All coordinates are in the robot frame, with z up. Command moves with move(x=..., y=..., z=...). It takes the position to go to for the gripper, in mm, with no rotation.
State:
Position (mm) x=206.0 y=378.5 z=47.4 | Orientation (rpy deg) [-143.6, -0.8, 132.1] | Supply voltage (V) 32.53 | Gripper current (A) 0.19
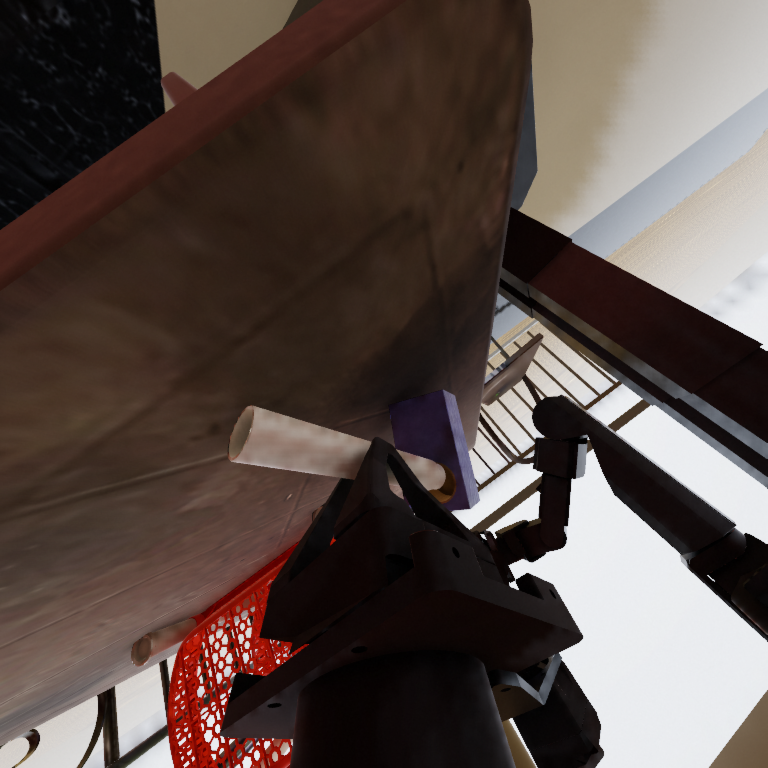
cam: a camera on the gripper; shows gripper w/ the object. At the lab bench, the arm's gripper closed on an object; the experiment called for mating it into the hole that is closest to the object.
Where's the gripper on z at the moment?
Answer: 47.4
